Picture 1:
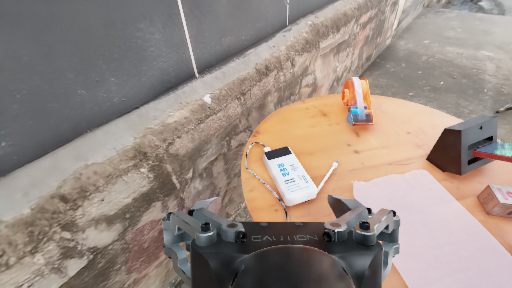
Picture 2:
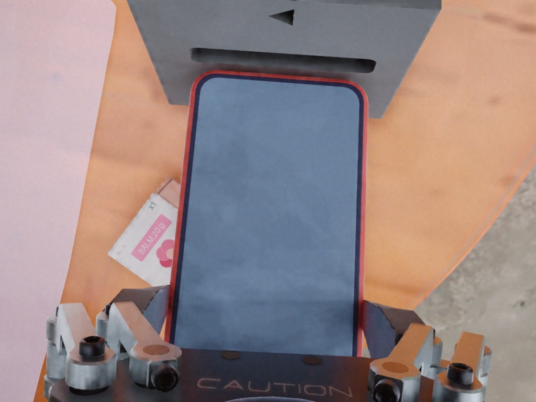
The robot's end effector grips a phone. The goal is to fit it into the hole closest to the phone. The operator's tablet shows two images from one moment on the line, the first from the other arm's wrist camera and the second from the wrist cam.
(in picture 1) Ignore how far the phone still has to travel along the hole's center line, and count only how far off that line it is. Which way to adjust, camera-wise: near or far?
Near.
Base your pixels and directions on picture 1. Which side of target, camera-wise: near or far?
Far.
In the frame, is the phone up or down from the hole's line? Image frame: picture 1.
It's down from the line in the frame.
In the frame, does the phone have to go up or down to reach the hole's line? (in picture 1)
It has to go up in the frame.
